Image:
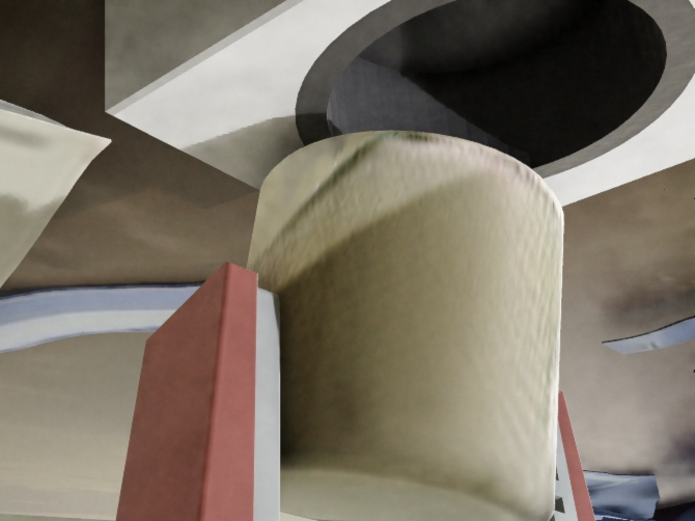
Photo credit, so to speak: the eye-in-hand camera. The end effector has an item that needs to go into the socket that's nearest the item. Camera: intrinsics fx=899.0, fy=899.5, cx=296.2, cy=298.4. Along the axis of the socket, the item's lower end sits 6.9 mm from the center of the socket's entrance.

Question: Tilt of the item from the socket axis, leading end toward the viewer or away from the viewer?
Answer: Away
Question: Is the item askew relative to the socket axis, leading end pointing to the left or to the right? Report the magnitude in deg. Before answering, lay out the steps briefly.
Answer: Leading end at (408, 209)
30 mm back along its center line: (384, 439)
If it were straight, that would be at (441, 441)
The difference has a component of 54.8 px to the left
At about 8.74 px/mm, that's 54.8 / 8.74 = 6.3 mm
Its back end leans asin(6.3 / 30) = 12° that way, so its leading end points to the right
Answer: 12° right
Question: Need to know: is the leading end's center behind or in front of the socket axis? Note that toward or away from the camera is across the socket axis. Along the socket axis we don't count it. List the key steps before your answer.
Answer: Leading end at (408, 209), socket at (491, 100)
Gap along the axis ≈ 6.9 mm
Pushed straight in, it lands at (402, 162)
Its miss has a component of 43.5 px away from the viewer
Scale that way ≈ 4.19 px/mm
Offset = 43.5 / 4.19 = 10.4 mm
Answer: Behind
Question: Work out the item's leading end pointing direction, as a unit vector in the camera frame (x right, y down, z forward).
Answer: [0.14, -0.92, 0.37]
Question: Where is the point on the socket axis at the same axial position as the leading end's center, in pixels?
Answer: (501, 151)
